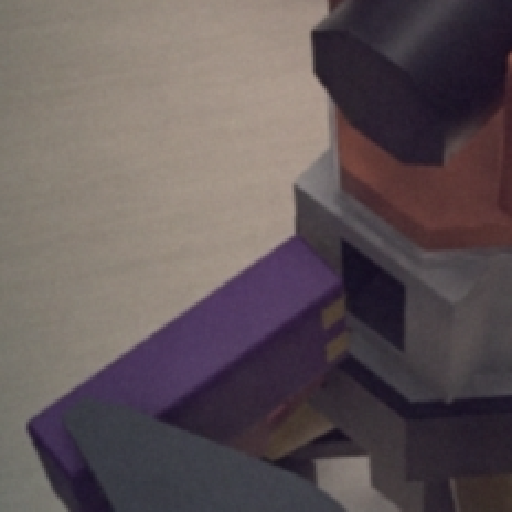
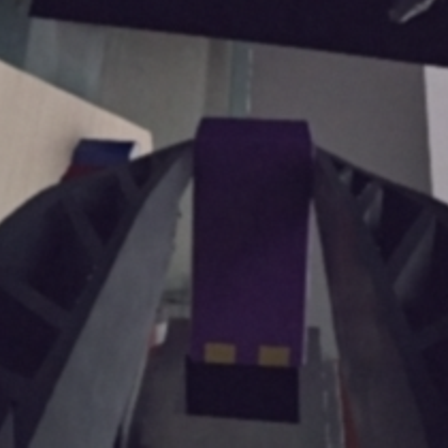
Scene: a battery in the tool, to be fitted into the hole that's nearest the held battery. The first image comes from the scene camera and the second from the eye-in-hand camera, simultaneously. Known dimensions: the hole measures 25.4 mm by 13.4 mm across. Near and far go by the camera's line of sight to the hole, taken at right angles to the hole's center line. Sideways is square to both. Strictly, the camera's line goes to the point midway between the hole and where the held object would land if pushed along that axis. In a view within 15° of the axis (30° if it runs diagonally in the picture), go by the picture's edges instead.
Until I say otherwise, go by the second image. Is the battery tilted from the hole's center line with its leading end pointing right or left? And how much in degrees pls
Left, 1.2°
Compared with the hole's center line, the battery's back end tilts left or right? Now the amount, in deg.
Right, 1.2°
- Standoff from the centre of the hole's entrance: 4.7 mm
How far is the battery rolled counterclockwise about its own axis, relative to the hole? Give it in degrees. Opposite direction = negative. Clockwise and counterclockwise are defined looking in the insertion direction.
2.2
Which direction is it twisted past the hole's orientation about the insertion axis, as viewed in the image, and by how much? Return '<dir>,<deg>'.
counterclockwise,2.2
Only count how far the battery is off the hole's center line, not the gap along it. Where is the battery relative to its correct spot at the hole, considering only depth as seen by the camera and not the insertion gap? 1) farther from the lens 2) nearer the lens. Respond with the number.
1
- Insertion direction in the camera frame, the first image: [0.62, -0.65, 0.44]
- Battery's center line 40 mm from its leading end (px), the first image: (111, 448)
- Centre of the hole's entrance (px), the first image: (373, 298)
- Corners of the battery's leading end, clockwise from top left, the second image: (195, 322), (301, 328), (305, 371), (188, 364)
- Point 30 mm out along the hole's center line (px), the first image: (240, 434)
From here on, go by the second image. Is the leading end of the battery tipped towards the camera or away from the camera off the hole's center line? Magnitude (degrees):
Towards, 9.5°
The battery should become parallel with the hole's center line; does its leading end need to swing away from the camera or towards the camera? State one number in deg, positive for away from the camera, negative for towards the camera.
9.5
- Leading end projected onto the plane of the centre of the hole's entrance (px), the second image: (247, 362)
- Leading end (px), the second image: (247, 345)
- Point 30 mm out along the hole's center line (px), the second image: (239, 269)
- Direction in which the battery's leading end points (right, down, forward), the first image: [0.74, -0.54, 0.40]
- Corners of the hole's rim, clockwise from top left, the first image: (338, 234), (406, 285), (405, 357), (342, 309)
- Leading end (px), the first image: (326, 293)
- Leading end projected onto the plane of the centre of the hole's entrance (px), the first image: (346, 273)
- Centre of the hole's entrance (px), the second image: (238, 386)
